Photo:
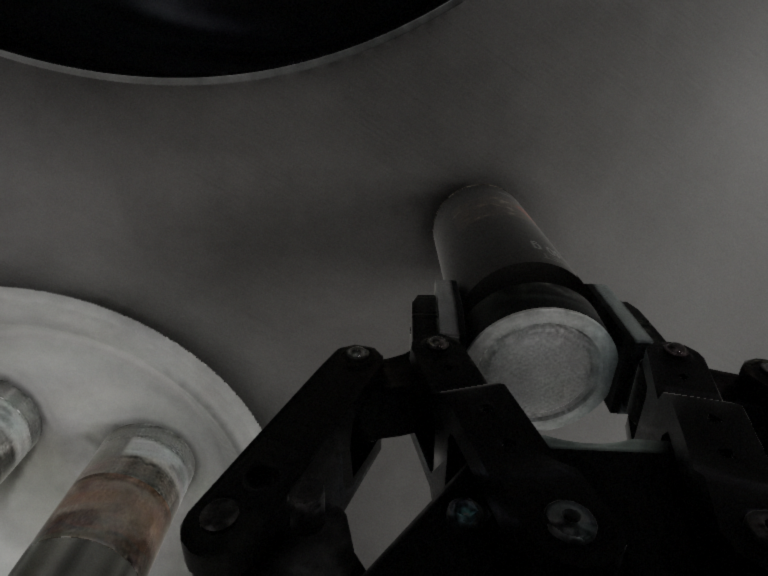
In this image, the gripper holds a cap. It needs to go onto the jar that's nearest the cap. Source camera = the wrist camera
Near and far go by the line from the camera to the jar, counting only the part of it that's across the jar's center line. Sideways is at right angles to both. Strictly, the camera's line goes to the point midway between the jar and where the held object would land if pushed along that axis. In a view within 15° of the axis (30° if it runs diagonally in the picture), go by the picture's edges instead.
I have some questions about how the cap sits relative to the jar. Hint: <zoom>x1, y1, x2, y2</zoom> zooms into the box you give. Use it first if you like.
<zoom>400, 210, 640, 450</zoom>
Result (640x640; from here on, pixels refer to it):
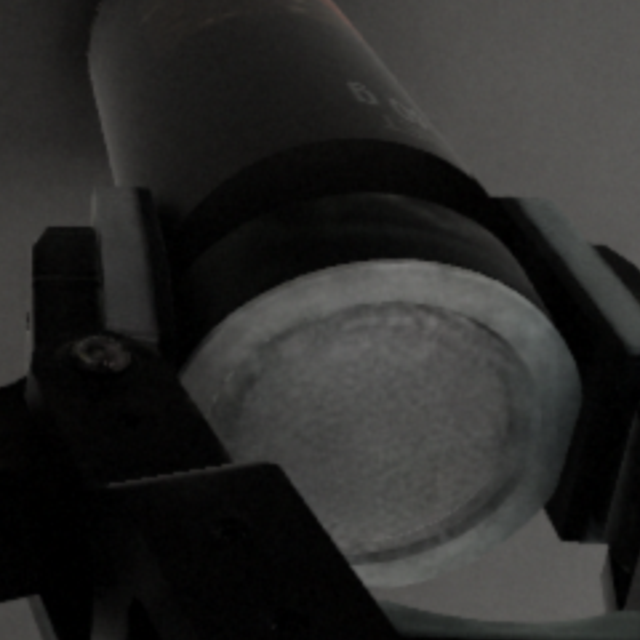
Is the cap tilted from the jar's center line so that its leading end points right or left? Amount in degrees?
right, 3°
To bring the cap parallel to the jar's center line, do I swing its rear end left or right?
right
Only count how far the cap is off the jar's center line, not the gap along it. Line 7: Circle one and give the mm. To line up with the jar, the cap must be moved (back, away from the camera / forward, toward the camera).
Forward, toward the camera, 0.7 mm
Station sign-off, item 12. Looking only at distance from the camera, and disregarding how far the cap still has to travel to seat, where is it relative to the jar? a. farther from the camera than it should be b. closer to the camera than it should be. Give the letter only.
a
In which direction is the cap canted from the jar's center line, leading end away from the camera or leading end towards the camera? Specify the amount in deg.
towards, 5°
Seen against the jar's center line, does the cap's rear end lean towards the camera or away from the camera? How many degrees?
away, 5°
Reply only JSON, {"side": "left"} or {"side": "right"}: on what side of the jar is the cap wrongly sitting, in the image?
{"side": "left"}
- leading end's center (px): (340, 361)
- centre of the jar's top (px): (334, 308)
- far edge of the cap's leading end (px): (403, 494)
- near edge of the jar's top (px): (263, 156)
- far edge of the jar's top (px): (398, 447)
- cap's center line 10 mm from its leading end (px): (362, 422)
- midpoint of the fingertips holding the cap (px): (299, 260)
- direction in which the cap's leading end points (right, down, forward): [0.02, -0.50, 0.86]
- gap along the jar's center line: 0.88 cm
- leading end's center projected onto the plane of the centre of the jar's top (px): (321, 320)
